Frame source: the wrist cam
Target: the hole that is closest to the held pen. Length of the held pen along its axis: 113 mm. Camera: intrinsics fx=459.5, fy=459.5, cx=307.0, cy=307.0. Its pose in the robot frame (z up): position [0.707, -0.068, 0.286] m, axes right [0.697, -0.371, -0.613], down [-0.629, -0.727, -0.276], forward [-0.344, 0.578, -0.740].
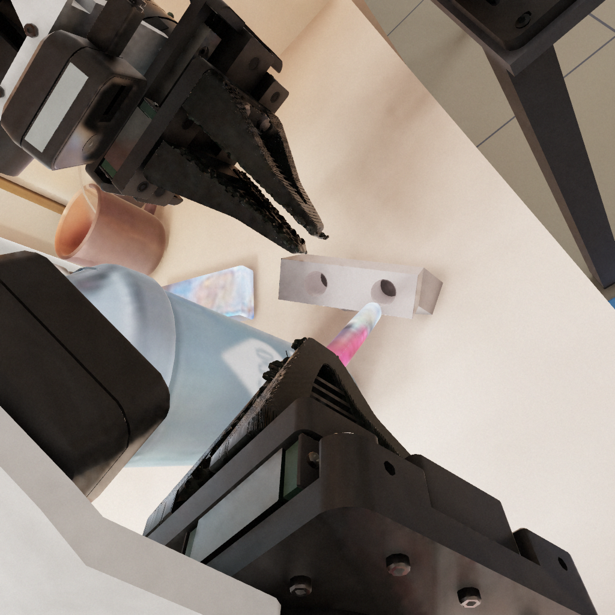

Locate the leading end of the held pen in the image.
(376, 306)
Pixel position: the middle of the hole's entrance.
(383, 292)
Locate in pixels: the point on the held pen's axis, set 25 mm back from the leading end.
(366, 319)
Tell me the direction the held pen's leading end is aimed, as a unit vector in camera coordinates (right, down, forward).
[0.36, -0.28, 0.89]
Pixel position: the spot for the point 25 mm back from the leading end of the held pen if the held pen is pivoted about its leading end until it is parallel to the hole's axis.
(369, 315)
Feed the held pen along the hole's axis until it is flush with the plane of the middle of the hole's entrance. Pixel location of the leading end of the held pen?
(378, 305)
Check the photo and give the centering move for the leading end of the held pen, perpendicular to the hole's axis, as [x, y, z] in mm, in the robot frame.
[7.0, 2.9, 2.0]
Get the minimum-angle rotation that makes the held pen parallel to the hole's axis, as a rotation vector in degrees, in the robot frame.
[-2, 6, 4]
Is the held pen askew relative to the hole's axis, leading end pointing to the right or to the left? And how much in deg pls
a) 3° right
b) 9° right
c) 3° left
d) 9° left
a
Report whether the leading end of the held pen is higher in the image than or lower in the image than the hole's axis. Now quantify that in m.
lower, 0.0074 m
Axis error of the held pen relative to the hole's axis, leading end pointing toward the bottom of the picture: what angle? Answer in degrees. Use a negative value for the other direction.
-6
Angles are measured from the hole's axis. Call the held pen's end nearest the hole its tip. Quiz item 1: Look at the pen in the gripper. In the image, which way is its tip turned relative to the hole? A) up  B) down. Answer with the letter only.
A
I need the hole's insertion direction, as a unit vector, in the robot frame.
[0.00, 0.56, -0.83]
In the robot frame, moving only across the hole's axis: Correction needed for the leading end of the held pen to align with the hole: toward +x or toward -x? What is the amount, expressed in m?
+x, 0.0070 m
